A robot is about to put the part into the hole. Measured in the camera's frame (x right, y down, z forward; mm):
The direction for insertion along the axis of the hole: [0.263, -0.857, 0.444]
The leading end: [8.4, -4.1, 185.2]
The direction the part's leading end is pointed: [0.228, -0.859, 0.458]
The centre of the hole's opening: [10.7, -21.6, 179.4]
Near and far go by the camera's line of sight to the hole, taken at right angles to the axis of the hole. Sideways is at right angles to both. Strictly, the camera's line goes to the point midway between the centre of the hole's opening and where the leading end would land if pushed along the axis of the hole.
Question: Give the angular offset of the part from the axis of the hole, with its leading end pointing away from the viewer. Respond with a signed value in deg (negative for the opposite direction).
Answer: +1

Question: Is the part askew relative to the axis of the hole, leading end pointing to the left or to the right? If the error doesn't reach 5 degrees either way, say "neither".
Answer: neither

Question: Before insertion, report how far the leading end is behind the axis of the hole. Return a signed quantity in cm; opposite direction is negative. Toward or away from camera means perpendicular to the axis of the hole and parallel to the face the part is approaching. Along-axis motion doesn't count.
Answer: +1.31

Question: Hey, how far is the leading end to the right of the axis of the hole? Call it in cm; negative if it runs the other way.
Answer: +0.25
